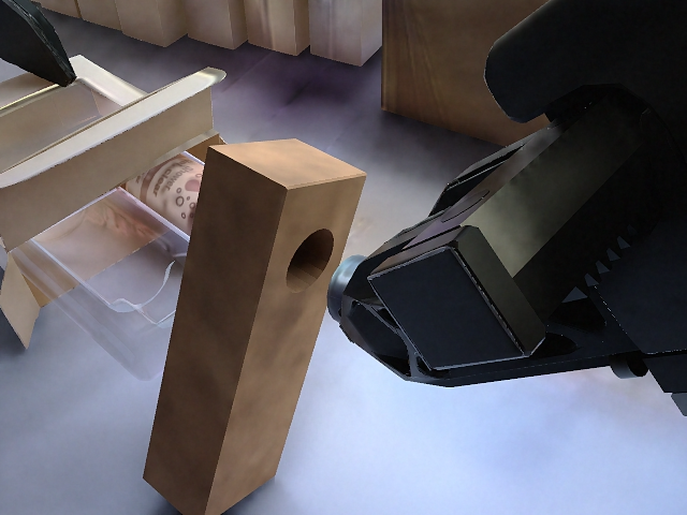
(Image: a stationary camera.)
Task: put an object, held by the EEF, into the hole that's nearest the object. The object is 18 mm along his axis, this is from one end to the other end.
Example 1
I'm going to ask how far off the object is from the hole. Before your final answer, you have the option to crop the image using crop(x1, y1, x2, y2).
crop(240, 220, 410, 390)
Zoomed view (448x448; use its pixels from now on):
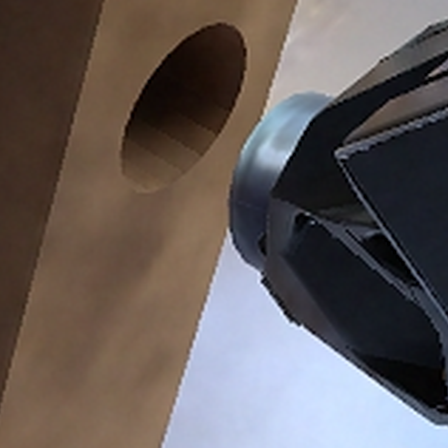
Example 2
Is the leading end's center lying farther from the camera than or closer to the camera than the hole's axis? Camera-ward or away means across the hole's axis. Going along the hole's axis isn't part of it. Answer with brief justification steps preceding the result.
Leading end at (291, 181), hole at (185, 108)
Gap along the axis ≈ 12.1 mm
Pushed straight in, it lands at (190, 122)
Its miss has a component of 11.0 px farther from the camera
Scale that way ≈ 5.04 px/mm
Offset = 11.0 / 5.04 = 2.2 mm
Final answer: Farther
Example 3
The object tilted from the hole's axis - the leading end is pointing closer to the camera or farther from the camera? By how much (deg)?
Farther, 13°
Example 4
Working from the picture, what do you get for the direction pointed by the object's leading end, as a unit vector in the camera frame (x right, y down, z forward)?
[-0.76, -0.21, 0.62]
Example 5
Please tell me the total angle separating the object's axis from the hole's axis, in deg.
17°
